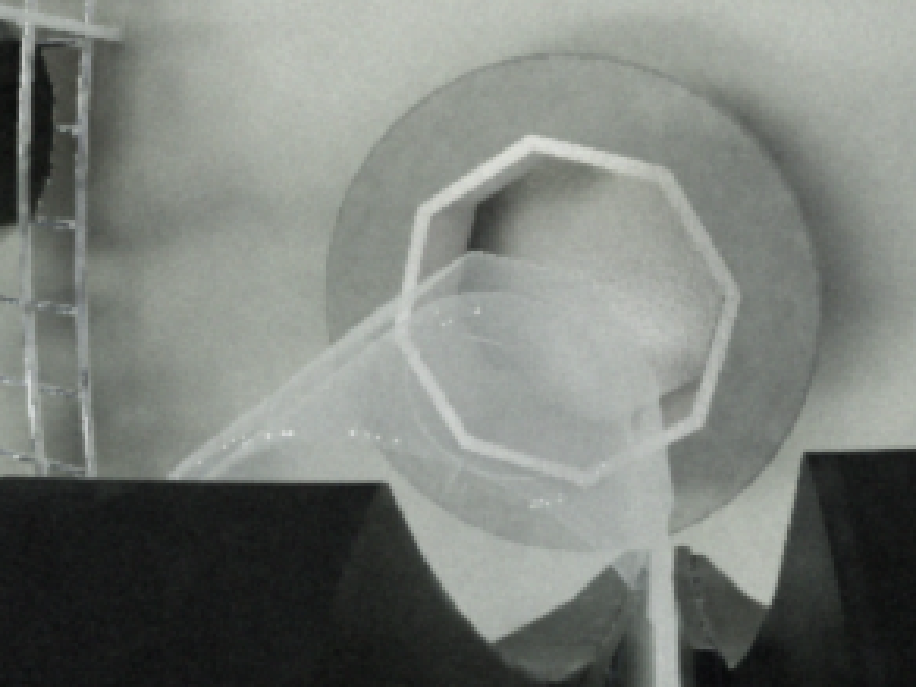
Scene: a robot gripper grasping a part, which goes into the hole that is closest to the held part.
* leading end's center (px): (507, 388)
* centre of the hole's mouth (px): (559, 315)
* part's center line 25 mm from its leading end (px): (483, 447)
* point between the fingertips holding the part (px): (660, 537)
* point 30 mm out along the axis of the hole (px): (528, 344)
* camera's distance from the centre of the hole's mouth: 21.1 cm
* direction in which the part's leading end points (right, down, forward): [0.10, -0.44, 0.89]
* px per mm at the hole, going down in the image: 4.1

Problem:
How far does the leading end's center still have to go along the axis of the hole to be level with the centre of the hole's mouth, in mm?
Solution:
Hard to tell at this size: roughly 13 to 35 mm. A closer look would settle it.
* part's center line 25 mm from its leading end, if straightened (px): (473, 423)
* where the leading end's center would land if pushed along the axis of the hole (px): (525, 369)

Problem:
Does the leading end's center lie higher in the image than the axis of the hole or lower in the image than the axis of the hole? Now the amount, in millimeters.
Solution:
13.7 mm lower

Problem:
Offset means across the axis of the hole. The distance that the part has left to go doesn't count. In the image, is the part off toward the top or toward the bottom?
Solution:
Bottom

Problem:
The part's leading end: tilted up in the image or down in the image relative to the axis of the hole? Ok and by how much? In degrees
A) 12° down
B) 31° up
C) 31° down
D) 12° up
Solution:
D

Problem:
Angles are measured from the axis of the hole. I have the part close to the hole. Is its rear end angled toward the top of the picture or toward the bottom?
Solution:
Bottom

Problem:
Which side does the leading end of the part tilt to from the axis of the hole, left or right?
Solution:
left

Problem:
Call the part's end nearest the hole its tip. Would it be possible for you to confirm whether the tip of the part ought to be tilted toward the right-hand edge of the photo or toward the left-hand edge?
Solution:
It ought to be tilted toward the right-hand edge.
